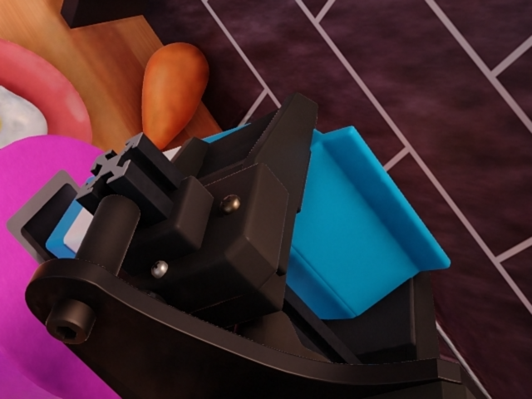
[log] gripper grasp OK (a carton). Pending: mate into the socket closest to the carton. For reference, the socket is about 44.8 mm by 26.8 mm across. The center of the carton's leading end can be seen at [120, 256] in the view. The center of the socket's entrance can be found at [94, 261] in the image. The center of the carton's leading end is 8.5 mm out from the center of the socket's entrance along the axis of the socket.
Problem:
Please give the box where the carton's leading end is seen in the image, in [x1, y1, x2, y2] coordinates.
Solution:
[40, 175, 184, 334]

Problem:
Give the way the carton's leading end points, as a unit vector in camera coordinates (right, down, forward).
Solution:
[-0.76, 0.17, 0.63]

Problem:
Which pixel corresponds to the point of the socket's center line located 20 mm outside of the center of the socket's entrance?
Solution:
[141, 239]

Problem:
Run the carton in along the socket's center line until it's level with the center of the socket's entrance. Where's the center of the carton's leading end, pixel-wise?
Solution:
[100, 265]

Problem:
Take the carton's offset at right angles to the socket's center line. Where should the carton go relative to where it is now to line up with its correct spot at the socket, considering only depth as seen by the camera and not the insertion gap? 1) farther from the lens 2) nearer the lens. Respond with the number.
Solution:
2

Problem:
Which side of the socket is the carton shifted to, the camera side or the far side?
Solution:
The far side, 1.8 mm.

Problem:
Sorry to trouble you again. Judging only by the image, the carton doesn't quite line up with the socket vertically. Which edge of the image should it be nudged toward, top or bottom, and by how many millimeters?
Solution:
Top, 1.8 mm

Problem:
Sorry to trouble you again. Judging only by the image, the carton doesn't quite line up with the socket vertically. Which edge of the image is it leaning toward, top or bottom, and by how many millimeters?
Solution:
Bottom, 1.8 mm

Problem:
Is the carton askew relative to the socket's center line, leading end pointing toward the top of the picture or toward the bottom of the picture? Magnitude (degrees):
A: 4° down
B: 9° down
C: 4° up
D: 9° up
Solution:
D

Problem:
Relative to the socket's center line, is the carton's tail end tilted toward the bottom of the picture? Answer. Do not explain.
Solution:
yes

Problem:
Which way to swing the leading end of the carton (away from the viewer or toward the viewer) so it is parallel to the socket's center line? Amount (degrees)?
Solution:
toward, 12°

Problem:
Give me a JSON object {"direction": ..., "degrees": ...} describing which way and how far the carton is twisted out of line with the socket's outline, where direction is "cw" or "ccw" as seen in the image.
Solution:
{"direction": "ccw", "degrees": 13}
